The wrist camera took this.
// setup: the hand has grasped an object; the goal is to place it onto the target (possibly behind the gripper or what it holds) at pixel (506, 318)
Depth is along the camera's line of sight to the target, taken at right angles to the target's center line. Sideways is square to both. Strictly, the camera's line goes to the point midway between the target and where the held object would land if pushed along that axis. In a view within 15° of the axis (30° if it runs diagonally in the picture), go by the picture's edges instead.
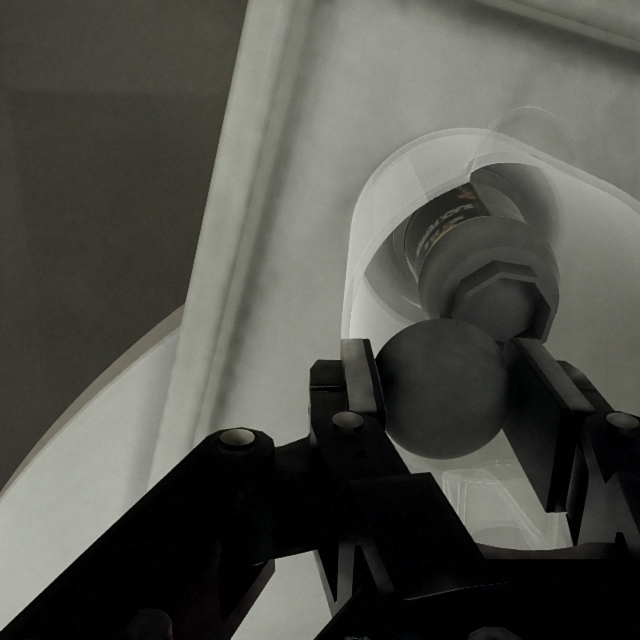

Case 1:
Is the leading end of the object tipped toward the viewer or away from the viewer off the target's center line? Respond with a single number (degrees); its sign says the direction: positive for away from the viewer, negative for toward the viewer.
1
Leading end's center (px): (437, 382)
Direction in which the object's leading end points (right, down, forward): [-0.03, -0.39, 0.92]
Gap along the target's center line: 22 mm
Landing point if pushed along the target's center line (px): (424, 338)
